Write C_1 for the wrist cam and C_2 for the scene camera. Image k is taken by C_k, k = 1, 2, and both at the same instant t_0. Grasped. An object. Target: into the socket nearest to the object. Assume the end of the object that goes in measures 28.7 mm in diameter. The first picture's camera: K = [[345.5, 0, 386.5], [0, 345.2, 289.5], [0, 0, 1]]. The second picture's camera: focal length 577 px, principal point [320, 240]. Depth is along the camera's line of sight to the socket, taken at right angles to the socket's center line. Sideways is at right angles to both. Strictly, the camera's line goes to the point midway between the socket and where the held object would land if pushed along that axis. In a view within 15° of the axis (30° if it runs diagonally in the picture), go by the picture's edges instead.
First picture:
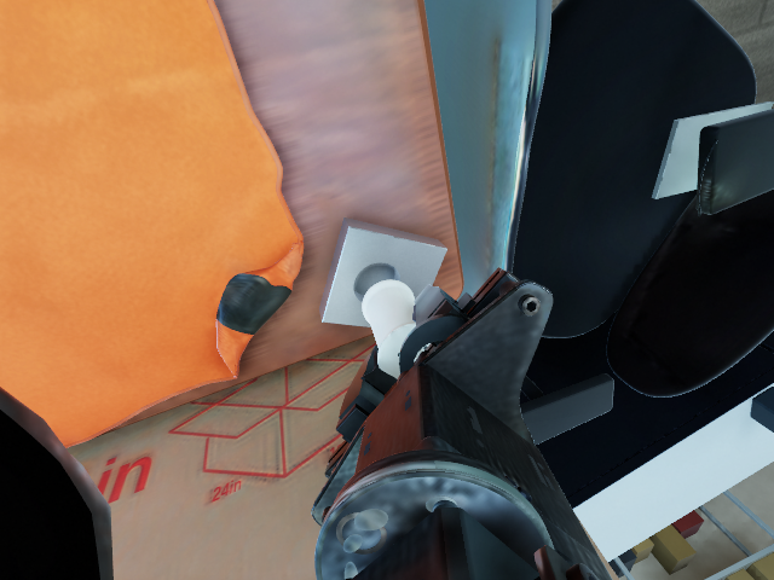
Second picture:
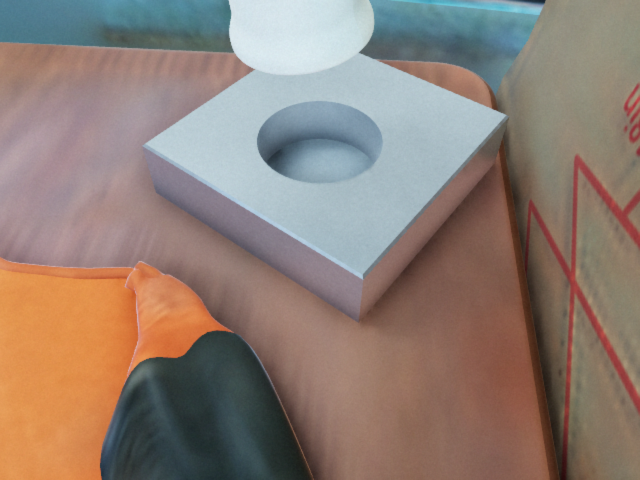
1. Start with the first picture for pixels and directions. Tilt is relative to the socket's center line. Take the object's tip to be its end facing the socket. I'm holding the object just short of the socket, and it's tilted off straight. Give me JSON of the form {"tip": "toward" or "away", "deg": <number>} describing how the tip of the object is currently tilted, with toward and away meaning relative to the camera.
{"tip": "away", "deg": 7}

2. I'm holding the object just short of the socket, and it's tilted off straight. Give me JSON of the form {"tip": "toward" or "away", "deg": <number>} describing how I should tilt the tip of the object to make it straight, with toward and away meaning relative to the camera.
{"tip": "toward", "deg": 7}

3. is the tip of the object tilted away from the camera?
yes

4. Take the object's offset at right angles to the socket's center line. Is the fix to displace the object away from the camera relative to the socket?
Yes

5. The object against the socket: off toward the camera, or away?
toward the camera
